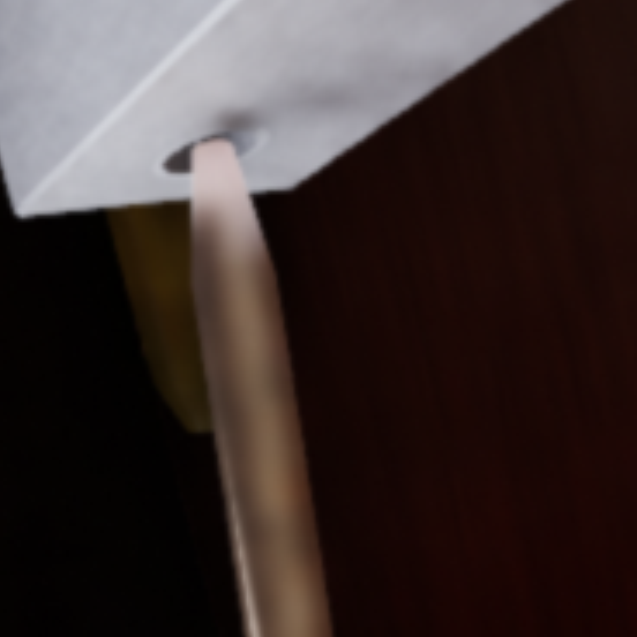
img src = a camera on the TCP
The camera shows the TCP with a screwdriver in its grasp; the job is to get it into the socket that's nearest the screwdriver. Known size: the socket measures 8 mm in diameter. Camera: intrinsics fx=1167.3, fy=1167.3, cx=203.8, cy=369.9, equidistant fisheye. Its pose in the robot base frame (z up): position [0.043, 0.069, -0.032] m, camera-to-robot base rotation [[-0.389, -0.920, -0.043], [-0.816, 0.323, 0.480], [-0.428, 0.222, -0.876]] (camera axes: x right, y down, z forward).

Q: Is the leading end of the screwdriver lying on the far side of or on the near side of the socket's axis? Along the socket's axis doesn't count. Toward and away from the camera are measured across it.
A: Near side

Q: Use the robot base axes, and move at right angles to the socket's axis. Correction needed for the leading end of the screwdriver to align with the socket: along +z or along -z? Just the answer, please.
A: -z

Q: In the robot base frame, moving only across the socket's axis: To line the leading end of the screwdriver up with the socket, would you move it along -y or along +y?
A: +y

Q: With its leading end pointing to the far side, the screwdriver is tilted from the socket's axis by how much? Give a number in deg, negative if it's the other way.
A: 1

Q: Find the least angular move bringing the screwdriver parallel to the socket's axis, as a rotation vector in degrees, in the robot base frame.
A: [1, -5, 7]

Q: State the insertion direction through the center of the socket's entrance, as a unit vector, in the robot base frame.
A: [0.98, 0.00, -0.21]

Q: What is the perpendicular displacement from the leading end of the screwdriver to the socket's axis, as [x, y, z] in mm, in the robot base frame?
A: [-1.2, 2.9, -5.6]
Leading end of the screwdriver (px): (212, 147)
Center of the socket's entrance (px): (211, 152)
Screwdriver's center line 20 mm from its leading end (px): (254, 416)
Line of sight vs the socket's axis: 72°
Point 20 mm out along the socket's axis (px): (289, 392)
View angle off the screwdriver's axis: 71°
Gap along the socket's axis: 1.7 mm
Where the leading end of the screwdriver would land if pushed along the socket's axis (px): (205, 126)
